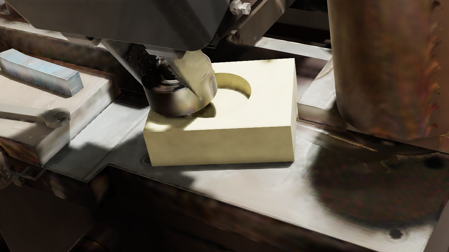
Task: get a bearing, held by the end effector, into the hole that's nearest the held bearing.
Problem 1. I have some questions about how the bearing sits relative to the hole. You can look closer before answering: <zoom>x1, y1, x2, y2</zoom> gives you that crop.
<zoom>90, 0, 320, 230</zoom>
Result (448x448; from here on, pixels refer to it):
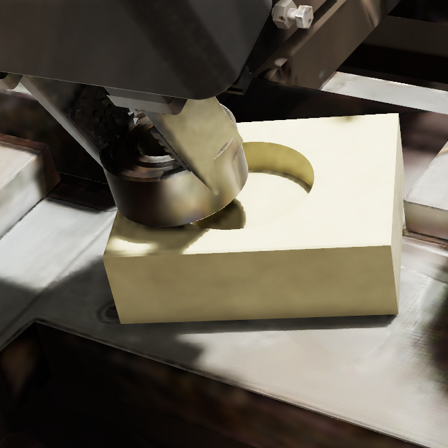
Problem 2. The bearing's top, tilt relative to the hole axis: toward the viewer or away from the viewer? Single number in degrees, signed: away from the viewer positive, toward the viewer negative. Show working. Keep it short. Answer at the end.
If it were straight, the bearing would be seen about 55° from end-on
It's seen about 55° from end-on
Its top leans 55 - 55 = 0°
Final answer: 0
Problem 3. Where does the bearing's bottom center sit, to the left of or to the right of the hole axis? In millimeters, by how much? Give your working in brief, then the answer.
Bottom at [181, 184], hole at [240, 183]
Gap along the axis ≈ 3.1 mm
Pushed straight in, it lands at [183, 191]
Its miss has a component of 57.7 px to the left
Scale that way ≈ 2.74 px/mm
Offset = 57.7 / 2.74 = 21.1 mm
Final answer: Left, 21.1 mm
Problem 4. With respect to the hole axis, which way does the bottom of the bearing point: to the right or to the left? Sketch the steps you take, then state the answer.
Bottom at [181, 184]
10 mm back along its center line: [175, 163]
If it were straight, that would be at [176, 162]
The difference has a component of 1.7 px to the left
At about 2.79 px/mm, that's 1.7 / 2.79 = 0.6 mm
Its top leans asin(0.6 / 10) = 3° that way, so its bottom points to the right
Final answer: Right
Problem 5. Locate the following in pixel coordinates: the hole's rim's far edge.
[231, 144]
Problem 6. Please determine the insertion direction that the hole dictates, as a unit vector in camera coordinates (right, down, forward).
[0.14, 0.78, 0.61]
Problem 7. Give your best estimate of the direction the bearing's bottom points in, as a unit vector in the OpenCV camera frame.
[0.20, 0.76, 0.62]
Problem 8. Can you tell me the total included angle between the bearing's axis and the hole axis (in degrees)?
4°
